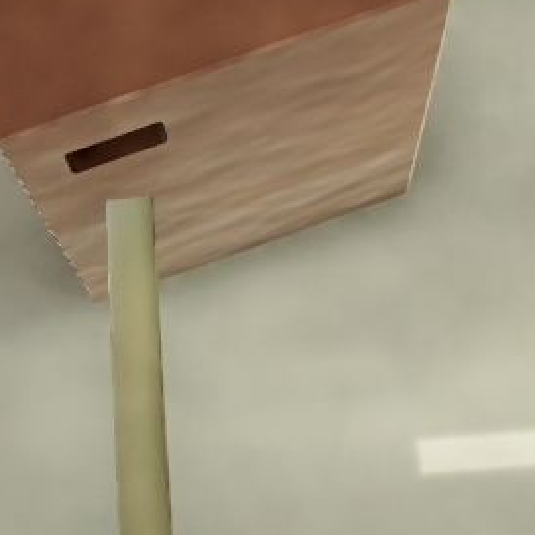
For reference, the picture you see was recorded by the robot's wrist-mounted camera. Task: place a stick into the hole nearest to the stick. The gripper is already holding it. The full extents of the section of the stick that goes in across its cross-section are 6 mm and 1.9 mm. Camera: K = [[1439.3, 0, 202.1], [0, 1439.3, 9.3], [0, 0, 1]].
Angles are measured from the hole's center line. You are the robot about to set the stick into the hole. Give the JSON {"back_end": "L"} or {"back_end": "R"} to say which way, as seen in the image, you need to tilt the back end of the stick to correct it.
{"back_end": "R"}

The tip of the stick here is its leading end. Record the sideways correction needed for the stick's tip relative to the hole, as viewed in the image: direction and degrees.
Left, 12°

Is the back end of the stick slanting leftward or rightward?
It slants leftward.

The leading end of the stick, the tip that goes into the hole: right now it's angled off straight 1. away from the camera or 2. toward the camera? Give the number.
1

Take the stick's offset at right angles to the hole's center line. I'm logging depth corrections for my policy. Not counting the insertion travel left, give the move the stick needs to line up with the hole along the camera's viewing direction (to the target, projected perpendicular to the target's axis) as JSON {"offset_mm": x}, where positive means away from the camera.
{"offset_mm": -2.2}

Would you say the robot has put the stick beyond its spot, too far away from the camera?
Yes
